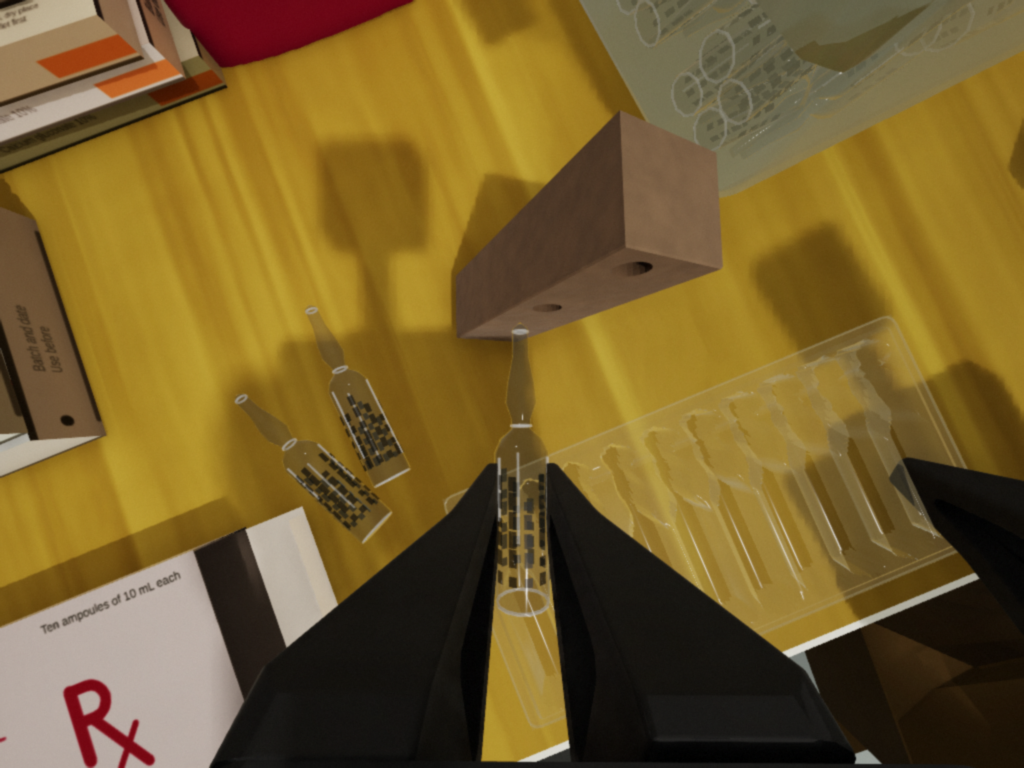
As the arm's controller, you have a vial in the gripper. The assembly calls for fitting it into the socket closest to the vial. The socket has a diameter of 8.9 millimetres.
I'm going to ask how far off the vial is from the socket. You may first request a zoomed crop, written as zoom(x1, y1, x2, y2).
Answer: zoom(450, 280, 610, 440)
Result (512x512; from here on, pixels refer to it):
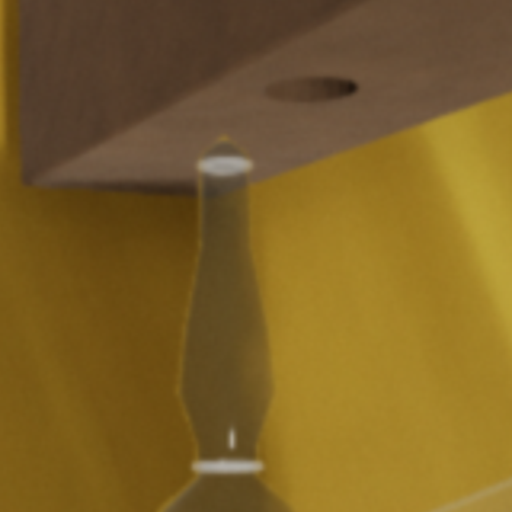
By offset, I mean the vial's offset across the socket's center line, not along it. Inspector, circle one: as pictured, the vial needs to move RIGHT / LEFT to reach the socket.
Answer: Right
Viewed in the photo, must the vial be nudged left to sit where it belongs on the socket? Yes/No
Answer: No
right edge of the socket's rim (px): [357, 88]
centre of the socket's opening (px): [309, 90]
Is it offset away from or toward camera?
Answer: Away
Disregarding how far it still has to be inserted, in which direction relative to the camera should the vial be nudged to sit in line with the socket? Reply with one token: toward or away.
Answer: toward
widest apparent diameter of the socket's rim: 94 px
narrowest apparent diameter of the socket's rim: 24 px
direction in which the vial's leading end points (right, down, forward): [-0.01, -1.00, 0.07]
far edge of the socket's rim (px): [308, 102]
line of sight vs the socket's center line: 75°
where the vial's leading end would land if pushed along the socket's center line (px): [223, 105]
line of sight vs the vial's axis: 77°
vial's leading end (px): [224, 135]
